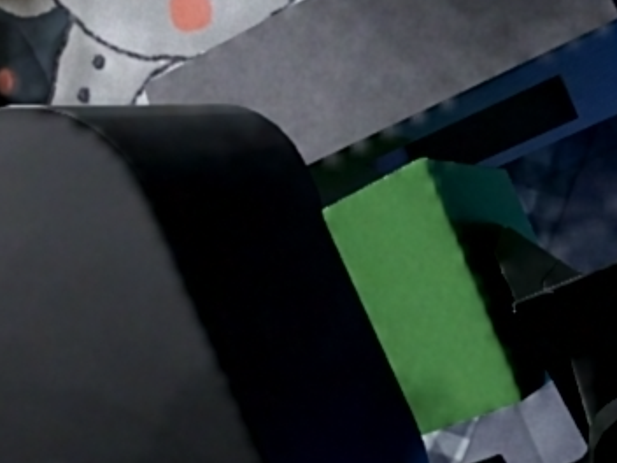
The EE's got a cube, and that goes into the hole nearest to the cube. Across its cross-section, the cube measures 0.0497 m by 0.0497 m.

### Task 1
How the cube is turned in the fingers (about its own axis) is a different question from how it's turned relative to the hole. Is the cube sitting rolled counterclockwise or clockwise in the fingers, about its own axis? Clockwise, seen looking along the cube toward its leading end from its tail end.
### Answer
Counterclockwise
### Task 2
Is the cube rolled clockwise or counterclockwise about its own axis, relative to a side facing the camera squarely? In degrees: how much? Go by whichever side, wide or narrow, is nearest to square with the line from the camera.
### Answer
Counterclockwise, 26.7 deg
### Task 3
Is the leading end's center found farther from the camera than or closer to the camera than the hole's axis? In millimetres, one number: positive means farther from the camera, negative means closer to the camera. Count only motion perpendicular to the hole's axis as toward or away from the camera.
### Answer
-19
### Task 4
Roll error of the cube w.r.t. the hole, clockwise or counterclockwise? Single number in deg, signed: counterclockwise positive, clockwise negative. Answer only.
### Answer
11.1
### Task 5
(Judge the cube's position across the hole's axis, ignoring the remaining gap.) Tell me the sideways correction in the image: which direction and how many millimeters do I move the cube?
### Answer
Right, 30 mm
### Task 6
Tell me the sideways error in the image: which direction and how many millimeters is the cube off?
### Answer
Left, 30 mm
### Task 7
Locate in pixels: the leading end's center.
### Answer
[382, 207]
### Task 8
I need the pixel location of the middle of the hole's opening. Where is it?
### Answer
[480, 139]
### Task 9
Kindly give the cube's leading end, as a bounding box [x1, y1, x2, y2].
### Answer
[242, 156, 506, 251]
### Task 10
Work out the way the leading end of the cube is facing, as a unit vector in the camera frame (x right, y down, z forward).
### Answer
[-0.35, -0.89, 0.28]
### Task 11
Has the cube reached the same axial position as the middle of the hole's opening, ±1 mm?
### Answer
No
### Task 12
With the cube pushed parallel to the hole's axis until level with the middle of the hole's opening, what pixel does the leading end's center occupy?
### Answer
[366, 165]
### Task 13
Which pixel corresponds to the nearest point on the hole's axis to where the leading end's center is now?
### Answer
[496, 177]
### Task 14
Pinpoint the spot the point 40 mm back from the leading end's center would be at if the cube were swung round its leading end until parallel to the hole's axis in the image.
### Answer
[443, 368]
